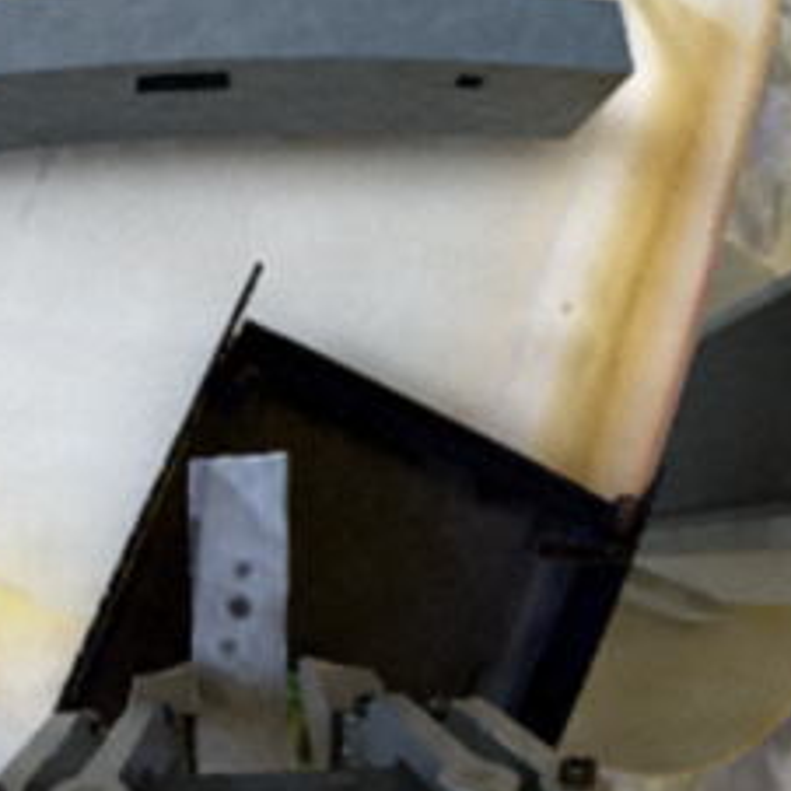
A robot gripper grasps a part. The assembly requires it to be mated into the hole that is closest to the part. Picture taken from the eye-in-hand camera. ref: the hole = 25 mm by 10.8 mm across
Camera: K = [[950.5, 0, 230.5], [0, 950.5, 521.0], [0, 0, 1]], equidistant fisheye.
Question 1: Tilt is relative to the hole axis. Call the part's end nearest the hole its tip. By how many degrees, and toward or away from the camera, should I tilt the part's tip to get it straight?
6 degrees, away from the camera.

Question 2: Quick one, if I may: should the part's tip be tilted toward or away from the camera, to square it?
Away

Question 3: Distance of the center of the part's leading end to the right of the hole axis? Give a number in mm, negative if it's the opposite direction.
9

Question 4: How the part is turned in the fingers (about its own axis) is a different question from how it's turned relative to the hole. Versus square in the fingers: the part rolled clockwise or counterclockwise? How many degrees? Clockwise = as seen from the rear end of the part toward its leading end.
1° clockwise

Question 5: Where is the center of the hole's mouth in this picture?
(183, 82)

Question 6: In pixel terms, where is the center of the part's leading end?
(238, 455)

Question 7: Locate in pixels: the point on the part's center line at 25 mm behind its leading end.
(242, 561)

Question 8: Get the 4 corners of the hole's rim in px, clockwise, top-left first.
(134, 75), (231, 71), (229, 89), (136, 93)

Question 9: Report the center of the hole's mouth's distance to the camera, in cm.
25.8 cm

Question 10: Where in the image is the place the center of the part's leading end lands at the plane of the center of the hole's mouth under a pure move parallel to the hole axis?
(215, 69)
